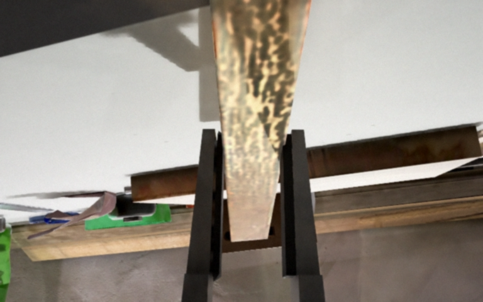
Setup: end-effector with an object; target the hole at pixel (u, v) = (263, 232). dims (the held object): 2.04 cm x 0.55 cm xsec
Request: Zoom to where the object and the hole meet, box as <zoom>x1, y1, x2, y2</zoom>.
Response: <zoom>200, 172, 330, 302</zoom>
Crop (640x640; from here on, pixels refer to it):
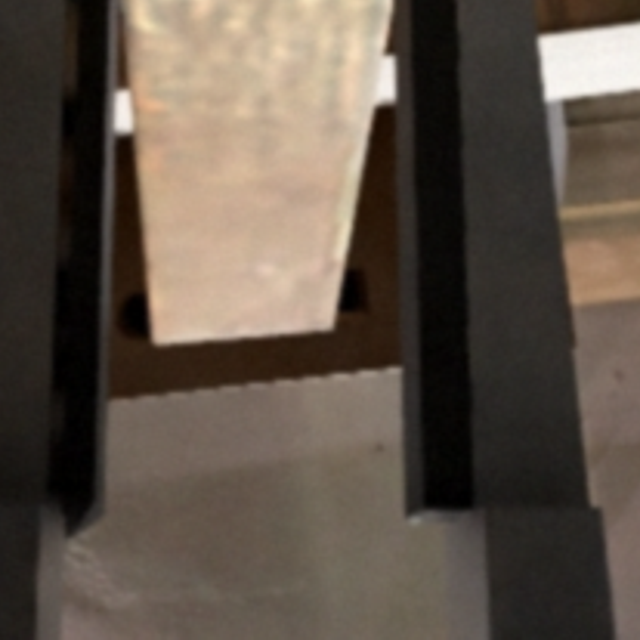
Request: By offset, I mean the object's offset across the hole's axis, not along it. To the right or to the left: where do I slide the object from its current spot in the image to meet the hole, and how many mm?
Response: To the right, 17.1 mm
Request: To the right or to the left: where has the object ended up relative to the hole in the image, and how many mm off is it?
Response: To the left, 17.1 mm
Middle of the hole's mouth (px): [310, 298]
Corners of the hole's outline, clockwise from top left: [251, 280], [364, 268], [370, 315], [257, 328]
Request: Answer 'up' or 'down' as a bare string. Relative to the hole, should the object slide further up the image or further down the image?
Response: down
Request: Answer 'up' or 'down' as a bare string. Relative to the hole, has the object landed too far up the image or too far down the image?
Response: up
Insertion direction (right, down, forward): [0.01, 0.17, 0.99]
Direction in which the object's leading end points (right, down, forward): [0.00, 0.48, 0.88]
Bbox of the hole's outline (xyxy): [251, 268, 370, 328]
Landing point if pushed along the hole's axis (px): [234, 279]
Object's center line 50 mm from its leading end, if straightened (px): [244, 334]
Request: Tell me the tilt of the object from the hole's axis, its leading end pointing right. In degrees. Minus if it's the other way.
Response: -0.5
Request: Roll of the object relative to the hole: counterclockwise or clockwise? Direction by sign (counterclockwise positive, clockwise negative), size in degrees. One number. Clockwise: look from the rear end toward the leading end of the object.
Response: -1.3
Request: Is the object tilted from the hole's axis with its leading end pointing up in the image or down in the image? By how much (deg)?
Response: Down, 18.9°
